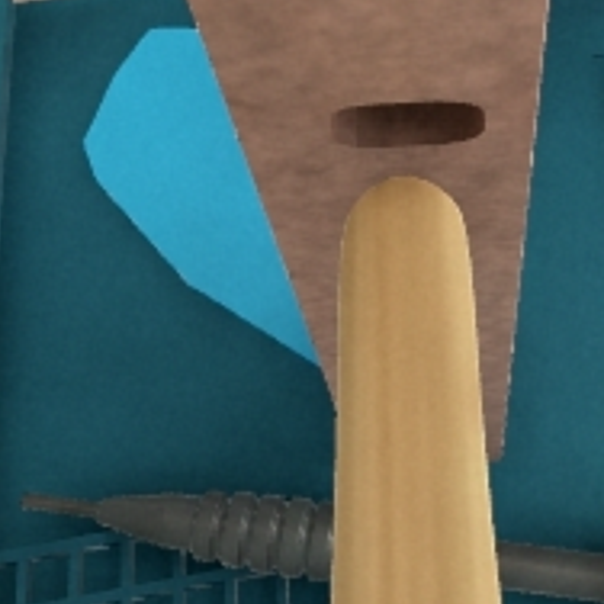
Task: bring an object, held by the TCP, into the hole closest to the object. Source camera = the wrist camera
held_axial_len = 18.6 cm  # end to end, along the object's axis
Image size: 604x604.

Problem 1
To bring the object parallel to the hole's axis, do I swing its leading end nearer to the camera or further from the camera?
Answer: nearer

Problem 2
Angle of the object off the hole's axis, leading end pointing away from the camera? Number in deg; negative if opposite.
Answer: 8

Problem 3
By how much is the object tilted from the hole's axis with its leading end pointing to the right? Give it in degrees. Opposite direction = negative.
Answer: 0

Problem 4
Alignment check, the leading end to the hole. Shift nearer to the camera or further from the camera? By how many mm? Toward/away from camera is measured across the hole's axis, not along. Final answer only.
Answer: further, 1 mm

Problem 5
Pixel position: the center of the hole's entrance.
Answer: (406, 125)

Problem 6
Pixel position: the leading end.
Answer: (402, 184)

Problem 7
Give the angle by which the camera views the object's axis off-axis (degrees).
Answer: 57°

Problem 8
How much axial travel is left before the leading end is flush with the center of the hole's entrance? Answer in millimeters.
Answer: 6 mm

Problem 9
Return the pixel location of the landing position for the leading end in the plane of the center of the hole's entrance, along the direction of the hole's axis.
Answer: (401, 121)
